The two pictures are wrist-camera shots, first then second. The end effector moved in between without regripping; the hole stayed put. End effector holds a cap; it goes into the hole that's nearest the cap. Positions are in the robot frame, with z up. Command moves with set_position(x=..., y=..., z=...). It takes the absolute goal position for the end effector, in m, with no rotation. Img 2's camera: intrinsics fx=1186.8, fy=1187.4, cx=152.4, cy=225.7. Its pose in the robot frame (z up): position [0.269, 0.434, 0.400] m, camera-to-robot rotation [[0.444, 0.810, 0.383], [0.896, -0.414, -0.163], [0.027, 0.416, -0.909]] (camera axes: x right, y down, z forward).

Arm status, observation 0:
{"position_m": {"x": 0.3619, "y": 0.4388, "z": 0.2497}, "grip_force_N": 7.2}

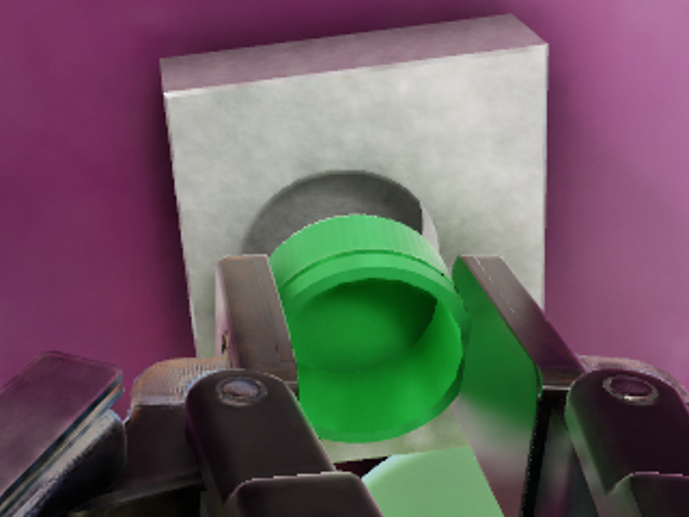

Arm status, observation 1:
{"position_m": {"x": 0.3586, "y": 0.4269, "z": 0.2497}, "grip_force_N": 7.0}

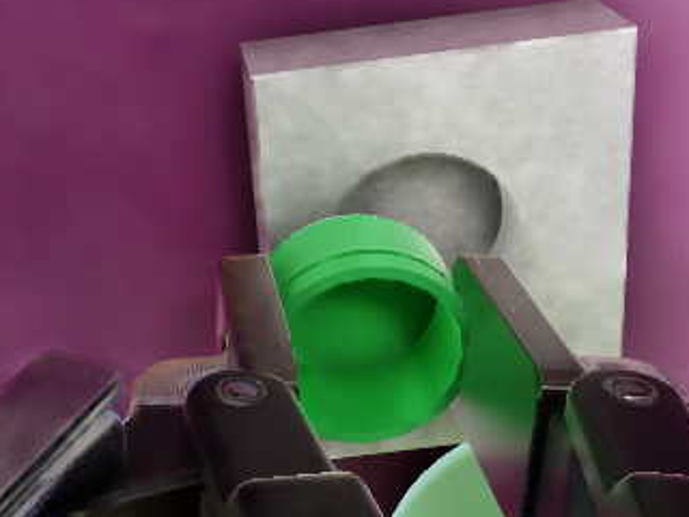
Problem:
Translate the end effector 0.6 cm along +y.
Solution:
set_position(x=0.3586, y=0.4329, z=0.2497)
